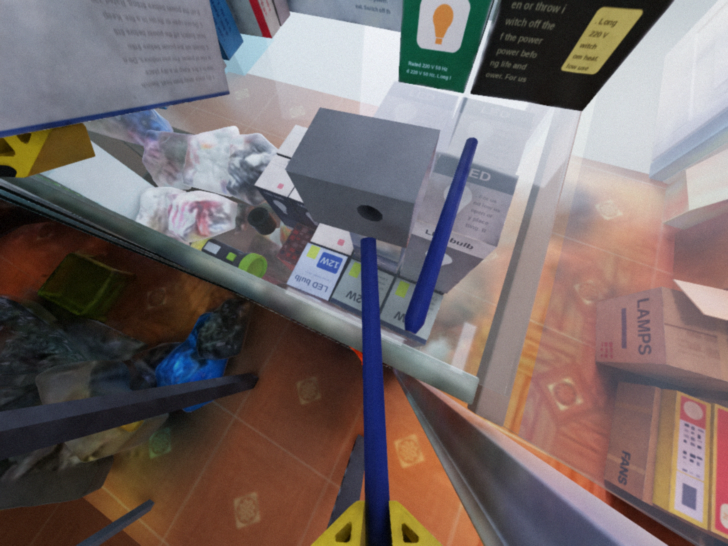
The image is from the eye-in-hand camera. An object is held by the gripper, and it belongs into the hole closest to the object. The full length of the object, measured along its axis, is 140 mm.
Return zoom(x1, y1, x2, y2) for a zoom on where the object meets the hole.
zoom(290, 160, 430, 300)
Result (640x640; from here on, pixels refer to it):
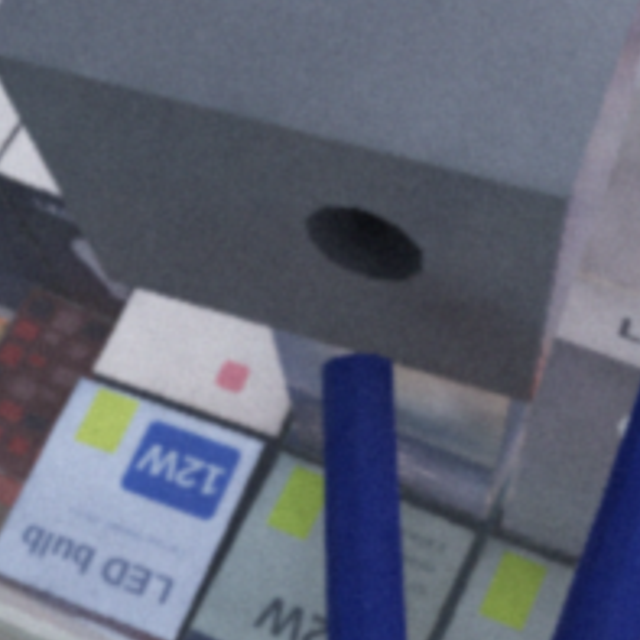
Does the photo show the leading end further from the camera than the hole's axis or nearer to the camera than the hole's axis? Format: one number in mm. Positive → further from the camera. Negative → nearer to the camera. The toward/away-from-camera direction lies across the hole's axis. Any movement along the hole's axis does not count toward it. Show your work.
Leading end at [357, 366], hole at [363, 245]
Gap along the axis ≈ 13.3 mm
Pushed straight in, it lands at [398, 264]
Its miss has a component of 4.5 px further from the camera
Scale that way ≈ 4.48 px/mm
Offset = 4.5 / 4.48 = 1.0 mm
So: 1.0
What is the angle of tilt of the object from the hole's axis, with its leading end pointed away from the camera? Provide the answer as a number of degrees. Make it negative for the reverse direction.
-1
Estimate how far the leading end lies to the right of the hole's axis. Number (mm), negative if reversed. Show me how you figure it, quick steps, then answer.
Leading end at [357, 366], hole at [363, 245]
Gap along the axis ≈ 13.3 mm
Pushed straight in, it lands at [398, 264]
Its miss has a component of 39.1 px to the right
Scale that way ≈ 8.92 px/mm
Offset = 39.1 / 8.92 = 4.4 mm
So: 4.4
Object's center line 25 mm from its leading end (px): [365, 592]
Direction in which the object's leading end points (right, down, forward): [-0.03, -0.98, 0.21]
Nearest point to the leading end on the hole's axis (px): [321, 347]
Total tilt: 22°
